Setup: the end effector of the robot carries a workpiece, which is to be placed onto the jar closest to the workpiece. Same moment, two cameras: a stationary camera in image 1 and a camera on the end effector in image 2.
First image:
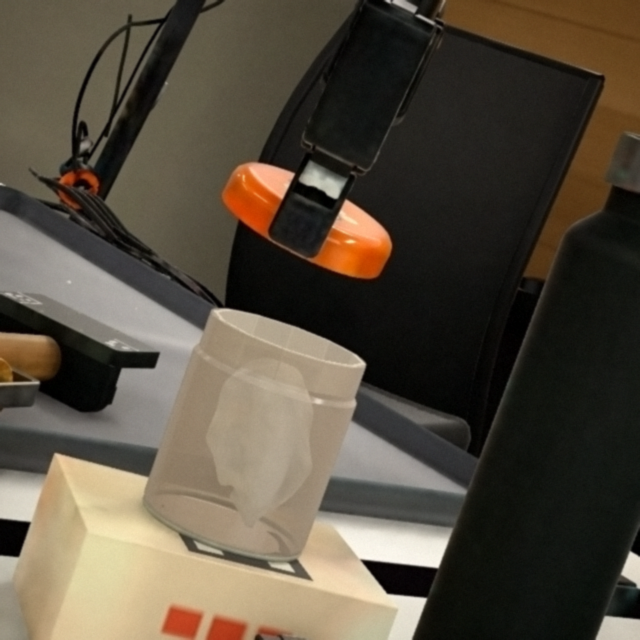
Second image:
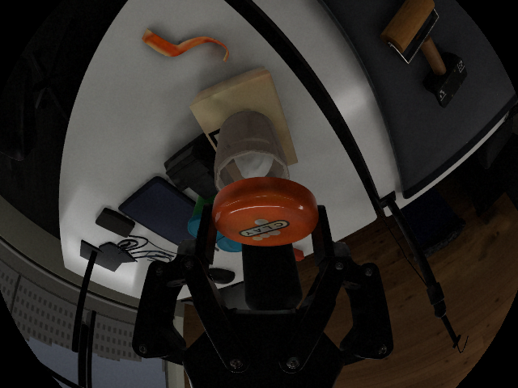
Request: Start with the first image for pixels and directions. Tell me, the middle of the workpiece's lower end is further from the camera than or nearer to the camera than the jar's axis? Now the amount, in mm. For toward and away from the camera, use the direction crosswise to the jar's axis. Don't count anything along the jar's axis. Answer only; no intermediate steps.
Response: further, 6 mm
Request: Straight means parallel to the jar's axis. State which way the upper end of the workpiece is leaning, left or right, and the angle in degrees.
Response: Right, 7.9 degrees
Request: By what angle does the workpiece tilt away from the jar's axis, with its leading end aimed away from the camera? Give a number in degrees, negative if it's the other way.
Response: 7.5
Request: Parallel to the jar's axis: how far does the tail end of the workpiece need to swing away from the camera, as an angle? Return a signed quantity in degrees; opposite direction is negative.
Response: 7.5
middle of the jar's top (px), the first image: (289,337)
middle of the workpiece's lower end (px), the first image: (300,234)
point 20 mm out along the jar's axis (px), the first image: (306,291)
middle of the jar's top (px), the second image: (252,182)
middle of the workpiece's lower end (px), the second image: (265,210)
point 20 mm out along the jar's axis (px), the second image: (254,198)
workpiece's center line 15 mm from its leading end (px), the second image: (264,229)
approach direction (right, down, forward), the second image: [-0.10, -0.71, 0.69]
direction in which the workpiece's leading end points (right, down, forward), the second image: [0.03, -0.81, 0.59]
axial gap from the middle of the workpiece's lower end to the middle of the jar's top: 41 mm
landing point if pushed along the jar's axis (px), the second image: (259,173)
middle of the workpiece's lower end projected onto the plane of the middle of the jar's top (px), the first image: (268,327)
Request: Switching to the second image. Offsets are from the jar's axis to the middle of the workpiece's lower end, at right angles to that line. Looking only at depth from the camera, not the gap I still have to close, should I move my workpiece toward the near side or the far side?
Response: Toward the far side.
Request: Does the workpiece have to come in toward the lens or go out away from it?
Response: out
